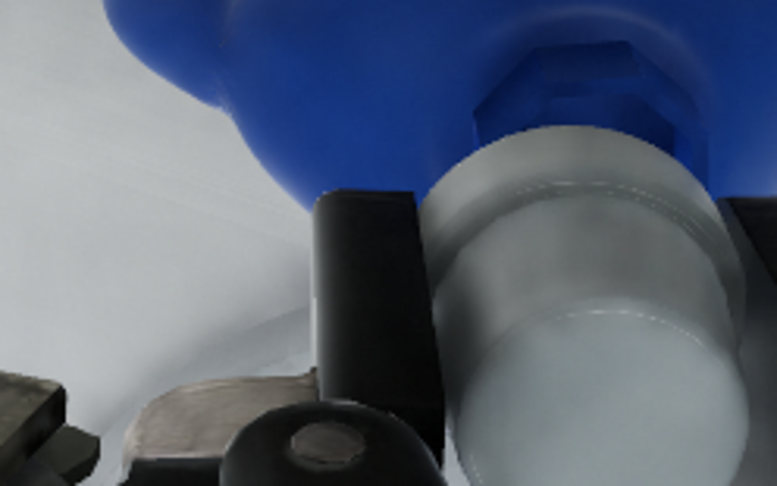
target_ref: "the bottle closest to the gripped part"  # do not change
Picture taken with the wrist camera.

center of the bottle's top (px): (596, 184)
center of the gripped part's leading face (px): (562, 279)
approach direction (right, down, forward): [0.01, -0.39, 0.92]
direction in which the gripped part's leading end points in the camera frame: [0.04, -0.37, 0.93]
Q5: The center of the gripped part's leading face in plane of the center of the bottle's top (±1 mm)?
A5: no
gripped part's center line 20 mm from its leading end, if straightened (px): (602, 412)
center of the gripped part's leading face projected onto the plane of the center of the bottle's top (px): (532, 178)
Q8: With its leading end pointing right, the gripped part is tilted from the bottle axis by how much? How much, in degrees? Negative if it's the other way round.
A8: 1
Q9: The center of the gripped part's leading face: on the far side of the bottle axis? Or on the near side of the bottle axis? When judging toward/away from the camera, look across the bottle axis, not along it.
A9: near side
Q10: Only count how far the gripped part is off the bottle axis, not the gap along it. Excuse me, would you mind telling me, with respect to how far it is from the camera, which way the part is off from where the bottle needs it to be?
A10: Too near the camera
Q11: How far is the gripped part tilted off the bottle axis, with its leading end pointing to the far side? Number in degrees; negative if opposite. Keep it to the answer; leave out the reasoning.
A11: 2
